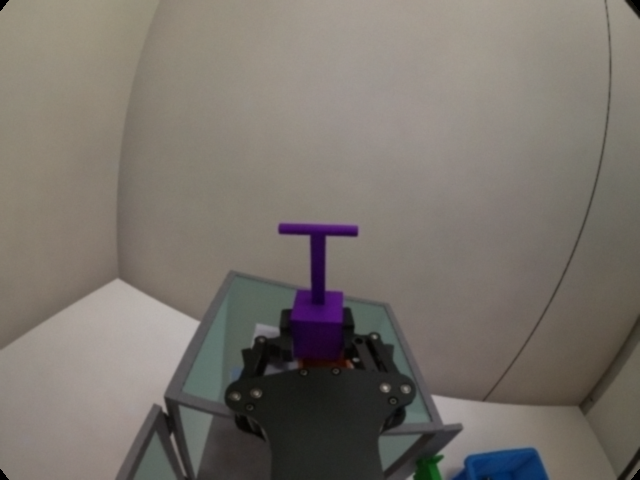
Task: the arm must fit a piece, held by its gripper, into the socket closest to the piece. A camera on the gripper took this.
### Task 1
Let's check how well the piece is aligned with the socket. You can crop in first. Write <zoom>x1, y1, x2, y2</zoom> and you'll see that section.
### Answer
<zoom>240, 170, 460, 390</zoom>
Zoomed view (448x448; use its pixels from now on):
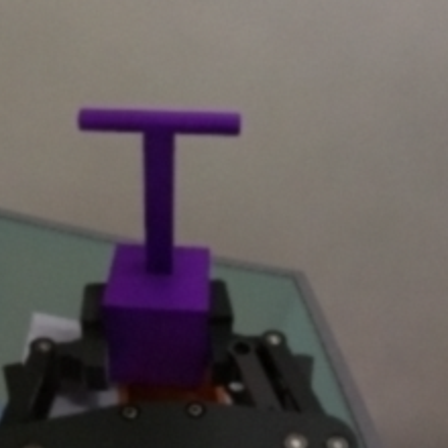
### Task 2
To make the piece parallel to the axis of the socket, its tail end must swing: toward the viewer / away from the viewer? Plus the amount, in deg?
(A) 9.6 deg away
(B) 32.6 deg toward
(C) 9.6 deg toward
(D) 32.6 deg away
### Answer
A
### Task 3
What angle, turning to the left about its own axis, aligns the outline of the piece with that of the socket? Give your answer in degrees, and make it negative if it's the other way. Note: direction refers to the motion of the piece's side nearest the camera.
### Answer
-7.3
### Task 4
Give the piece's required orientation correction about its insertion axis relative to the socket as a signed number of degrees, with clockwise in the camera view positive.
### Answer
-7.3°
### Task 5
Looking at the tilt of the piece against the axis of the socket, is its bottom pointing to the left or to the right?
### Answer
right
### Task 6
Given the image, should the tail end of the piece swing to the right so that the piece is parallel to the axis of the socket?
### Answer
yes
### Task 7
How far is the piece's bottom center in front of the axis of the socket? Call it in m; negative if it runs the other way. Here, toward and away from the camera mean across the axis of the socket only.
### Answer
-0.0054
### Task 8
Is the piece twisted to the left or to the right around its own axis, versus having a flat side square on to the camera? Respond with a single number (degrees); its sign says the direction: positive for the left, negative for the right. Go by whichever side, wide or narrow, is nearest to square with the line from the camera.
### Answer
5.3
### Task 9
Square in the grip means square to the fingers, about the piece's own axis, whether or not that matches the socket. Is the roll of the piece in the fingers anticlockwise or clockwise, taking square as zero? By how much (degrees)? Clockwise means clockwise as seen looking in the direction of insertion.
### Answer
7.7 deg clockwise
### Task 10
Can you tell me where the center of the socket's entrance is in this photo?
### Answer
[172, 382]
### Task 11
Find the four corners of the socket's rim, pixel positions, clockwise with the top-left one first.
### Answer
[127, 346], [210, 359], [222, 421], [127, 409]
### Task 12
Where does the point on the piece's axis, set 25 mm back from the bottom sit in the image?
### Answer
[159, 296]
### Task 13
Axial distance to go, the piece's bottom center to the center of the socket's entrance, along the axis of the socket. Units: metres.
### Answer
0.0068 m
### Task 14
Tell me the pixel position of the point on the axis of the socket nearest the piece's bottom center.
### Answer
[177, 368]
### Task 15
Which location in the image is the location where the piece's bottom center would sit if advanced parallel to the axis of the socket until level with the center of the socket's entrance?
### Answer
[154, 365]
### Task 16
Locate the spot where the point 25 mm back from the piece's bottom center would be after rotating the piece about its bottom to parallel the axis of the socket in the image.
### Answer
[179, 293]
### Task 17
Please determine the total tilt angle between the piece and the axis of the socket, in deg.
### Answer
16.0
